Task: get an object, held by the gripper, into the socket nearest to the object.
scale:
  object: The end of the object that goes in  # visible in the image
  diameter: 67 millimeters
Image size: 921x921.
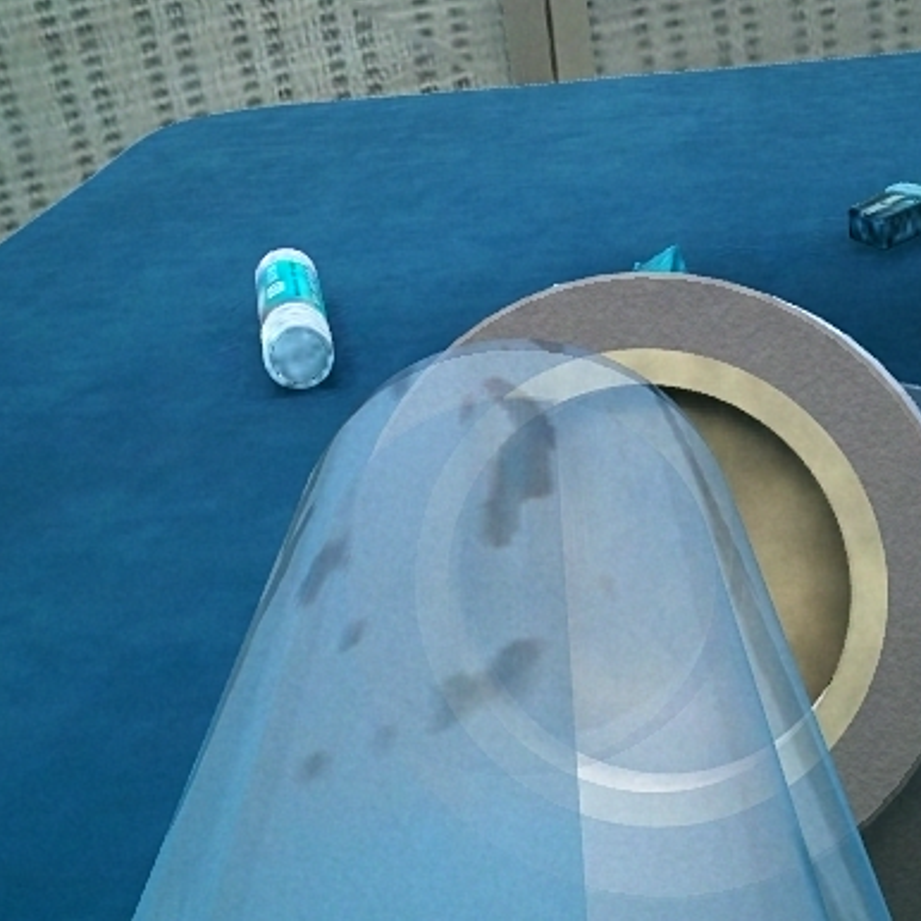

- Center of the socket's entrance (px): (643, 589)
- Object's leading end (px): (517, 547)
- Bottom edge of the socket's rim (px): (642, 792)
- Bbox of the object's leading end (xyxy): [302, 337, 733, 743]
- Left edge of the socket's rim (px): (447, 582)
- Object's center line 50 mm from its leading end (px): (516, 684)
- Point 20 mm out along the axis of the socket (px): (620, 604)
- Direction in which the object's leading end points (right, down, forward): [-0.01, -0.28, 0.96]
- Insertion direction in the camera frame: [0.24, -0.04, 0.97]
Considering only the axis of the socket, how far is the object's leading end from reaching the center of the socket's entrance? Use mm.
Unclear from nearly end-on: about 18 to 48 mm. A side view would settle it.
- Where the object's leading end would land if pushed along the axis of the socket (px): (566, 528)
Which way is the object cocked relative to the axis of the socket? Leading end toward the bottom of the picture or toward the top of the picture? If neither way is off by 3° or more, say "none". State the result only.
Up
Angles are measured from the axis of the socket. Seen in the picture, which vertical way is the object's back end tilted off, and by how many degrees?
Down, 14°
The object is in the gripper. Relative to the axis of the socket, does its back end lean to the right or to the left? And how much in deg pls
Right, 14°
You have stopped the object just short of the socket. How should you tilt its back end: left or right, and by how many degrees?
Left, 14°
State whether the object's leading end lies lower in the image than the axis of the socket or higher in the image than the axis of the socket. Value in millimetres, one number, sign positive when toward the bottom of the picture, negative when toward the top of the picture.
-10.0
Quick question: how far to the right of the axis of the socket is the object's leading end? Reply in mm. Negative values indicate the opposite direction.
-13.4
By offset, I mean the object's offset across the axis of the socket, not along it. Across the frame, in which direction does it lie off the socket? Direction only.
left
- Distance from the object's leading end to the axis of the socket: 16.8 mm
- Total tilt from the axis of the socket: 20°
